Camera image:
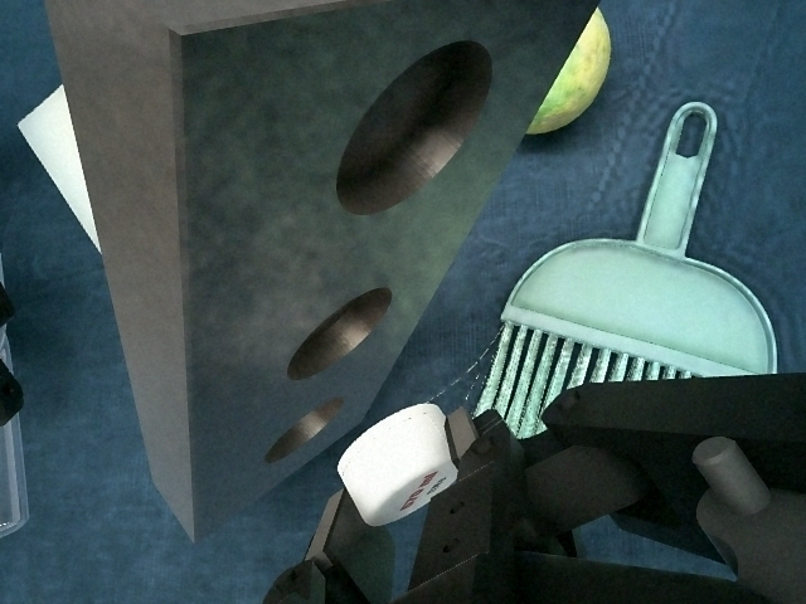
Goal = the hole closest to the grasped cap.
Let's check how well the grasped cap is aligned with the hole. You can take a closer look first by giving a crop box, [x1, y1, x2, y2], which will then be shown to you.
[190, 210, 550, 570]
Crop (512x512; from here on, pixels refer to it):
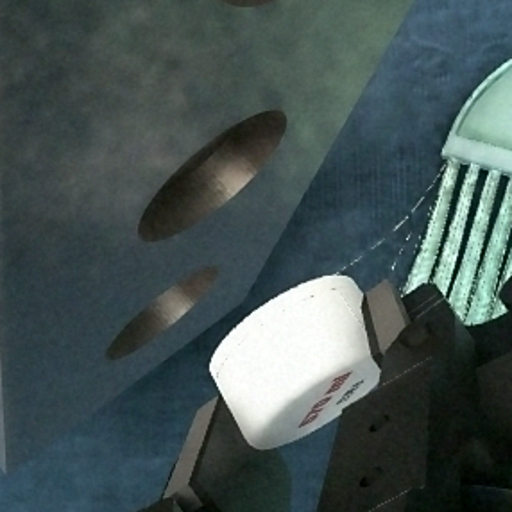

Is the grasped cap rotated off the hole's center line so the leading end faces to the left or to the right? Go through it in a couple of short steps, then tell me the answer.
Leading end at [282, 325]
10 mm back along its center line: [309, 369]
If it were straight, that would be at [316, 366]
The difference has a component of 7.1 px to the left
At about 5.36 px/mm, that's 7.1 / 5.36 = 1.3 mm
Its rear end leans asin(1.3 / 10) = 7° that way, so its leading end points to the right
Answer: right

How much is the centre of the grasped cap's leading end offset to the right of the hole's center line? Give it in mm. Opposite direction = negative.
-8.6

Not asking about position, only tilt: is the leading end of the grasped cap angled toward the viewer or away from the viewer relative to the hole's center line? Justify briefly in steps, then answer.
If it were straight, the grasped cap would be seen about 84° from end-on
It's seen about 70° from end-on
Its rear end leans 84 - 70 = 14° toward the viewer, so its leading end points away from the viewer
Answer: away

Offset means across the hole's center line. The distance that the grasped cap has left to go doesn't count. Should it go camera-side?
Yes.

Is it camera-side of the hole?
No.

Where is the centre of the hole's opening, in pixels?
[215, 177]

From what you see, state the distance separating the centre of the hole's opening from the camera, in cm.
15.4 cm

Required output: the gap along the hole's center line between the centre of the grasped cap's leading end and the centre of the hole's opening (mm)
29.1

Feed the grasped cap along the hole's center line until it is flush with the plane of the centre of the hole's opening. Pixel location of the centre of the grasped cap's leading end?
[191, 216]
